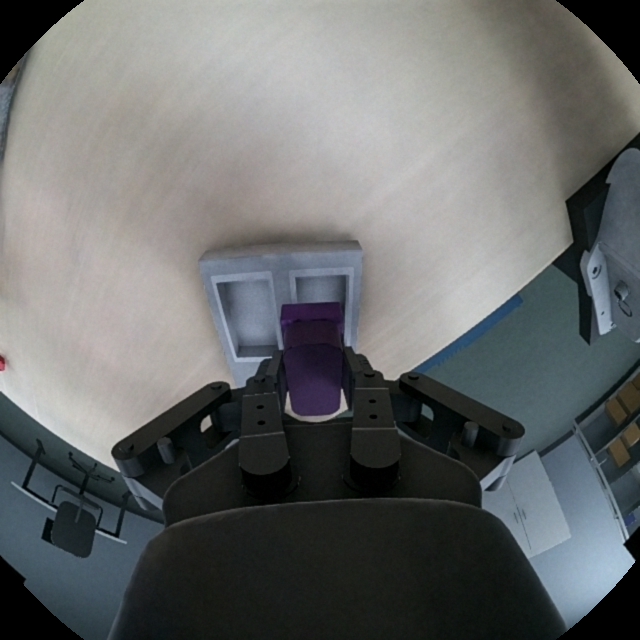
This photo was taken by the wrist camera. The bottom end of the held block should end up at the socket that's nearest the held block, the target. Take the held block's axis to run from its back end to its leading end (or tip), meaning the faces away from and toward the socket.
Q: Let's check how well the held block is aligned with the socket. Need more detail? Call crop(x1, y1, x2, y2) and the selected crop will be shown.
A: crop(210, 230, 380, 400)
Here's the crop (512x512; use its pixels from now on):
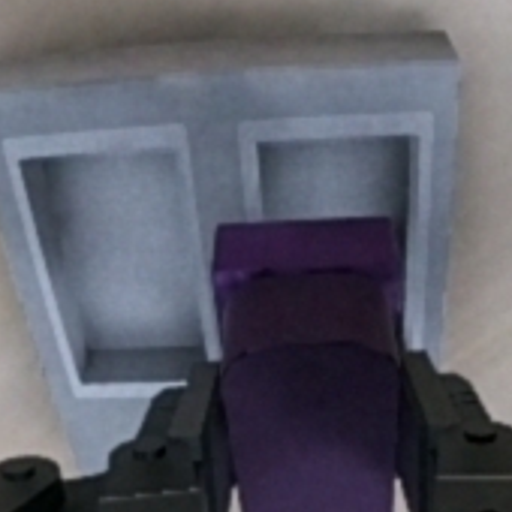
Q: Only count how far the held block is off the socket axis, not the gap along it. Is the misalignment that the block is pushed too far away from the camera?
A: Yes
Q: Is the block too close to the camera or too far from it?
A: Too far
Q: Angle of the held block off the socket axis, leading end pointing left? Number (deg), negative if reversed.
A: 0
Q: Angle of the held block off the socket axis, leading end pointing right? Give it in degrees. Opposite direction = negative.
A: 0
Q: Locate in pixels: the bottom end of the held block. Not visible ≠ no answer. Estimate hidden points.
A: (308,346)
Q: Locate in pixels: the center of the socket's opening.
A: (339,268)
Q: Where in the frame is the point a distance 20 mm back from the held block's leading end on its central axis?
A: (312,419)
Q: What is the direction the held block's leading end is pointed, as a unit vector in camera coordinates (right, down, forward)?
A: [-0.06, -0.61, 0.79]
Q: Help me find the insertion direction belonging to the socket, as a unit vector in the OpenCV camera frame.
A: [-0.05, -0.59, 0.80]
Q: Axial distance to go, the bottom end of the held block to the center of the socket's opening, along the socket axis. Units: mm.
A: 22.5 mm
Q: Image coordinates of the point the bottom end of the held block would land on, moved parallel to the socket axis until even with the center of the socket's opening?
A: (305,279)
